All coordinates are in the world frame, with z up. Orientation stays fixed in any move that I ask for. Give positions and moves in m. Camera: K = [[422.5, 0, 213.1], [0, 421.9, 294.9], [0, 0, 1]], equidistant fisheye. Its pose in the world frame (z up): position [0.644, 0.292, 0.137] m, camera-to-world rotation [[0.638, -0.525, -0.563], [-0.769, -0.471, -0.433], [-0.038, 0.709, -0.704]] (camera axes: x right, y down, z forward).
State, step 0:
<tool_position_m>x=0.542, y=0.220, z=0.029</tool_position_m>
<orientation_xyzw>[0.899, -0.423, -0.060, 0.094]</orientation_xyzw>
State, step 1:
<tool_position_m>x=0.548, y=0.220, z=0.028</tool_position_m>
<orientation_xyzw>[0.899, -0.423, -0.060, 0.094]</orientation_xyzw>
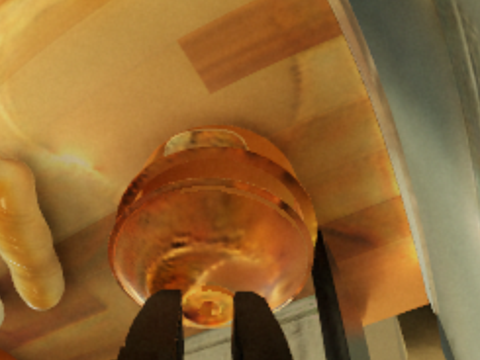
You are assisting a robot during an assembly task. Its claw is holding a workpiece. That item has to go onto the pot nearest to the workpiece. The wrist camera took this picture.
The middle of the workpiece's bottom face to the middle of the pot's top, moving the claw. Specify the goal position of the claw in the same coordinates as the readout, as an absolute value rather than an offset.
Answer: x=0.548, y=0.219, z=0.010
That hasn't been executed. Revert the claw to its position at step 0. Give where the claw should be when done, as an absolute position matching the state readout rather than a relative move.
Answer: x=0.542, y=0.220, z=0.029
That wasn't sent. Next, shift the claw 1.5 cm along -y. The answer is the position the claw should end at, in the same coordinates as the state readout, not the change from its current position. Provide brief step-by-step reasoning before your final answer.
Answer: Now at x=0.548, y=0.220, z=0.028
Move by x=0.000, y=-0.015, z=0.000
x: 0.548 + 0.000 = 0.548
y: 0.220 - 0.015 = 0.205
z: 0.028 + 0.000 = 0.028
=> x=0.548, y=0.205, z=0.028
